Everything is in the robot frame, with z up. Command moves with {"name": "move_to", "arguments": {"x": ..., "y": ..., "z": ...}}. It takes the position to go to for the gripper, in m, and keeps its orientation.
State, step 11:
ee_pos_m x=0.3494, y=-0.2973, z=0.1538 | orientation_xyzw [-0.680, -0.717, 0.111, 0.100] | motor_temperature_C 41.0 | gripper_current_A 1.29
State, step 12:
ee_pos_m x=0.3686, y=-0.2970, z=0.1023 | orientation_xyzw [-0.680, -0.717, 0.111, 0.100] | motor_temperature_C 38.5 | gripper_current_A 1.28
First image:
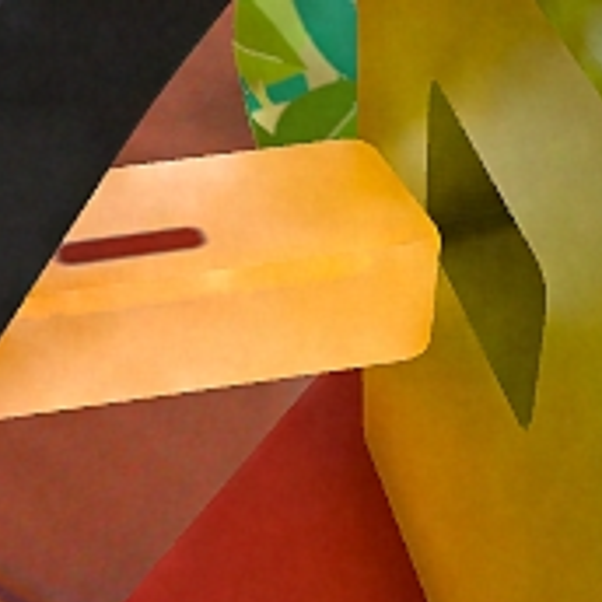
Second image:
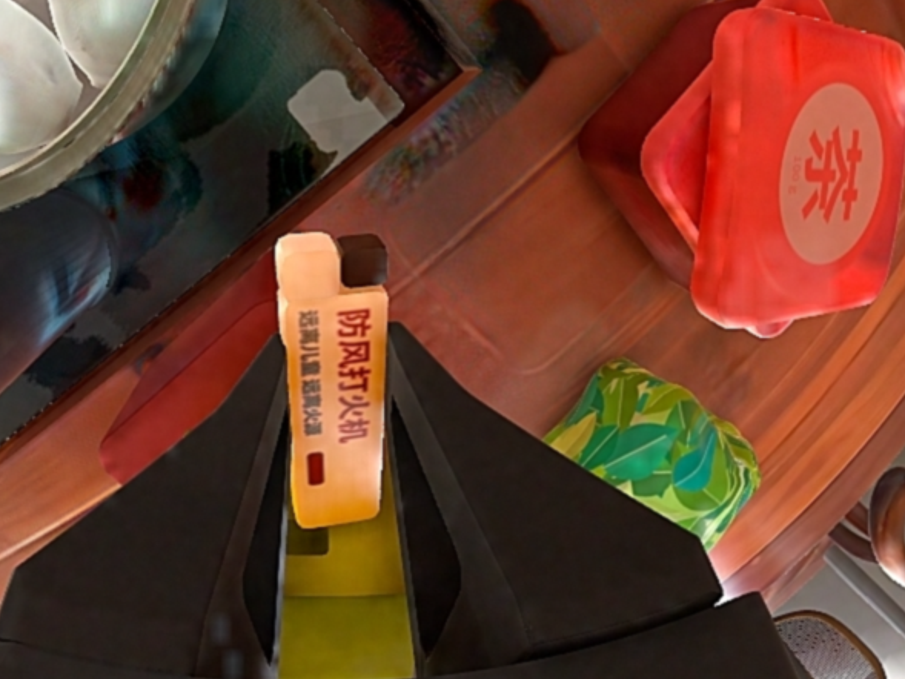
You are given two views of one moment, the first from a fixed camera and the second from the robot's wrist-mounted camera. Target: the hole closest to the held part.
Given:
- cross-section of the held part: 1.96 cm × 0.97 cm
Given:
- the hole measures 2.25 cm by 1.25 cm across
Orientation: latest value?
[-0.680, -0.717, 0.111, 0.100]

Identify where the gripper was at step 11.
x=0.3494, y=-0.2973, z=0.1538
